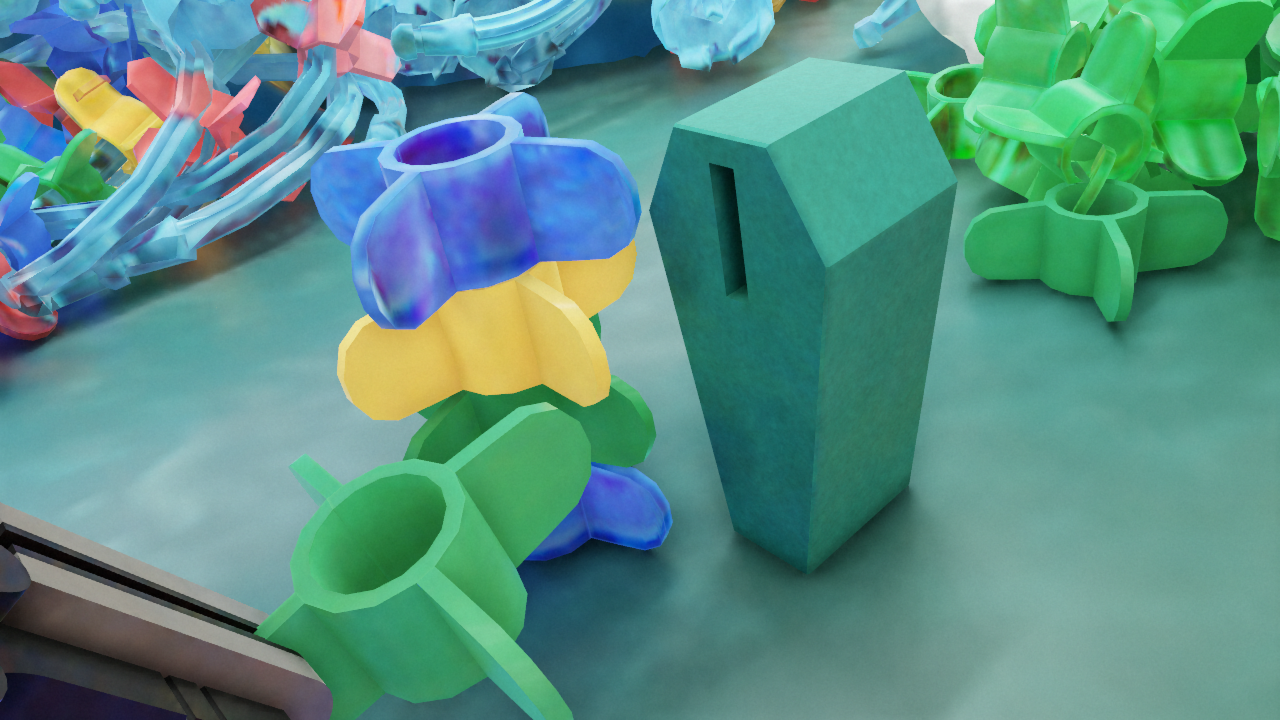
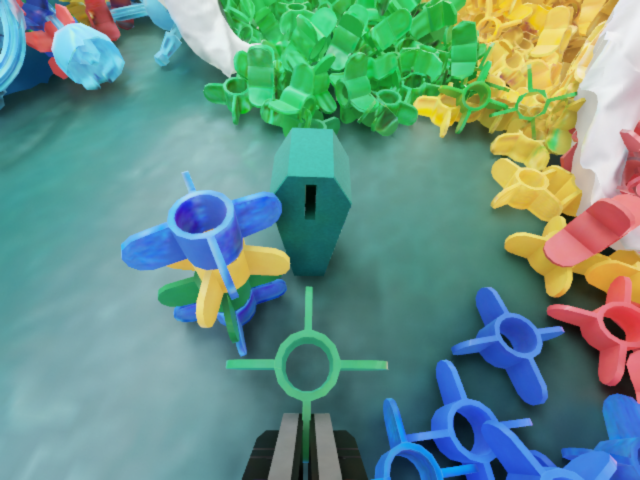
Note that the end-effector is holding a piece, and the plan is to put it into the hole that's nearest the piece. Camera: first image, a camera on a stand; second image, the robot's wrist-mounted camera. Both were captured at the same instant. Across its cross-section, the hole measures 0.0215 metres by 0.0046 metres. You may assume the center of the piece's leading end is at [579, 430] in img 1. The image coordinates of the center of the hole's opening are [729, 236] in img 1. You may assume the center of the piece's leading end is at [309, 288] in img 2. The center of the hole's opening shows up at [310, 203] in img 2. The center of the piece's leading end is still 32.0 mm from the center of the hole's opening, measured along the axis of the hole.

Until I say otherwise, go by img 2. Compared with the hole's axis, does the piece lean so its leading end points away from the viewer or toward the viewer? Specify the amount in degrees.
10° toward
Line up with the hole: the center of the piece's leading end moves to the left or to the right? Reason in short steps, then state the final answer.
Leading end at [309, 288], hole at [310, 203]
Gap along the axis ≈ 32.0 mm
Pushed straight in, it lands at [311, 224]
Its miss has a component of 1.6 px to the right
Scale that way ≈ 2.3 px/mm
Offset = 1.6 / 2.3 = 0.7 mm
Final answer: Left
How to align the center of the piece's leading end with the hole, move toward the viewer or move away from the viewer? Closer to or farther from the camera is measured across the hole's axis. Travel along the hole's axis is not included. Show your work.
Img 2: leading end at [309, 288], hole at [310, 203]
Img 1: leading end at [579, 430], hole at [729, 236]
Let g be the gap along the axis, d the offset away from img 2's camera, and s the offset to the right in img 2
s ≈ 0.7 mm
In img 2 it looks 33.2 mm out along the axis: 0.75 g + 0.67 d = 33.2
In img 1 it looks 11.9 mm across the axis (down is positive): 0.82 d + 0.58 s = 11.9
Solving: g = 31.7 mm, d = 14.0 mm
Final answer: Toward
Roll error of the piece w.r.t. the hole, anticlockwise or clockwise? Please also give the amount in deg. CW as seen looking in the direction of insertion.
0°
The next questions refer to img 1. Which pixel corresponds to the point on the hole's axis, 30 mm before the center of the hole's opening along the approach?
[566, 333]
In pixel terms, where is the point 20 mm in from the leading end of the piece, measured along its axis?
[465, 533]
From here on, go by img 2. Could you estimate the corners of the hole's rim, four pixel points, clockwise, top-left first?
[304, 184], [316, 184], [315, 219], [304, 219]
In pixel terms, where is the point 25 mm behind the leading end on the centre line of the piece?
[307, 355]
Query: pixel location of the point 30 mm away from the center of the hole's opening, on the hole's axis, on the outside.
[308, 265]
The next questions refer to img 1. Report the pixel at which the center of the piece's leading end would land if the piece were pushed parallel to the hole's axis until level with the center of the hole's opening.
[743, 320]
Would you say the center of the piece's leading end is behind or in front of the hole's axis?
Behind
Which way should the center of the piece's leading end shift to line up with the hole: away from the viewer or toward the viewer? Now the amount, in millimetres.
8.2 mm toward
